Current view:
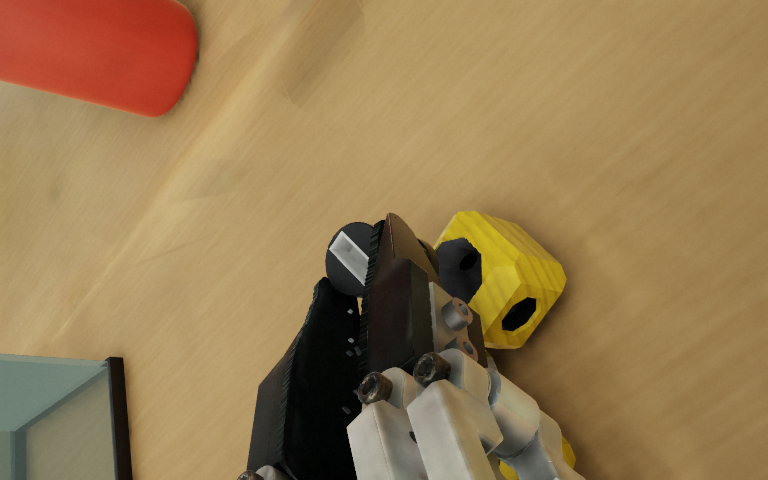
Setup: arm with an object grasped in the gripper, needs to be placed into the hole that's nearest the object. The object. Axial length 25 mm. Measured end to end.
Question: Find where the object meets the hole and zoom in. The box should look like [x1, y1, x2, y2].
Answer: [290, 140, 530, 380]
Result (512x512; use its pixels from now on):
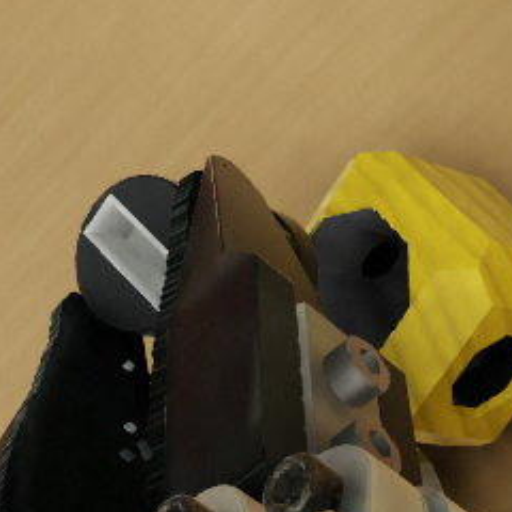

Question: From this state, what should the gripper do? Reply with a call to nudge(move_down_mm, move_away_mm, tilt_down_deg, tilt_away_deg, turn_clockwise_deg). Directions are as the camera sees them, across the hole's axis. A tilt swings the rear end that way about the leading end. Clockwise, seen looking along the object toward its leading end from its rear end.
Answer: nudge(-1.6, -6.2, 0, 10, 0)
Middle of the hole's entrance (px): (347, 285)
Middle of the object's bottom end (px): (264, 281)
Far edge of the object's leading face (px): (208, 268)
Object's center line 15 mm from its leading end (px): (191, 265)
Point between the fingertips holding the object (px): (171, 227)
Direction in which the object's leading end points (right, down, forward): [0.57, 0.15, 0.81]
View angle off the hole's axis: 40.2 degrees
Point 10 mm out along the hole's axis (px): (291, 272)
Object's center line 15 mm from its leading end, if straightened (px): (175, 261)
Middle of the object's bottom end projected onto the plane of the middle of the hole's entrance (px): (305, 289)
